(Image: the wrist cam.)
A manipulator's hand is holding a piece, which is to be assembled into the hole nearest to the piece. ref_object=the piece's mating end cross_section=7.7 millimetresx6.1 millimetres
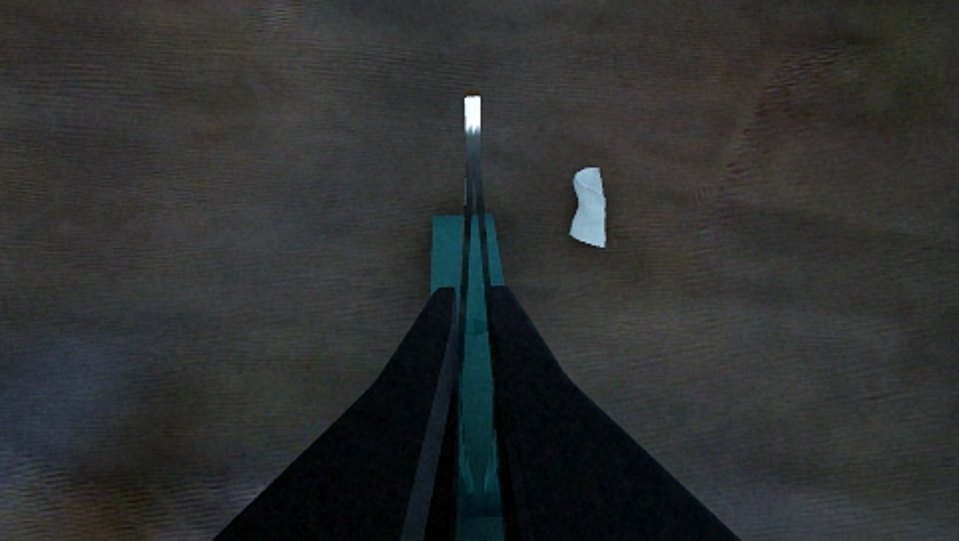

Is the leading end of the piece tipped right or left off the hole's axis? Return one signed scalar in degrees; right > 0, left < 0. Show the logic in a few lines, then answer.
Leading end at (479, 486)
50 mm back along its center line: (474, 277)
If it were straight, that would be at (477, 256)
The difference has a component of 2.2 px left
At about 6.11 px/mm, that's 2.2 / 6.11 = 0.4 mm
Its tail end leans asin(0.4 / 50) = 0° that way
Final answer: 0

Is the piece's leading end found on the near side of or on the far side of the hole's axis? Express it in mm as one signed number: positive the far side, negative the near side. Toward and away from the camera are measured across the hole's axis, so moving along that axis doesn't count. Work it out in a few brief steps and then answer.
Leading end at (479, 486), hole at (487, 497)
Gap along the axis ≈ 7.5 mm
Pushed straight in, it lands at (479, 516)
Its miss has a component of 18.4 px to the near side
Scale that way ≈ 4.47 px/mm
Offset = 18.4 / 4.47 = 4.1 mm
Final answer: -4.1

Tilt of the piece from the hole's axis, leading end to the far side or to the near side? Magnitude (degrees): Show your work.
If it were straight, the piece would be seen about 42° from end-on
It's seen about 35° from end-on
Its tail end leans 42 - 35 = 7° to the near side, so its leading end points to the far side
Final answer: Far side, 7°

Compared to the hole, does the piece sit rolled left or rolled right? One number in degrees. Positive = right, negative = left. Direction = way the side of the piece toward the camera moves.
-2

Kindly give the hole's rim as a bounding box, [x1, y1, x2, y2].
[461, 478, 515, 518]
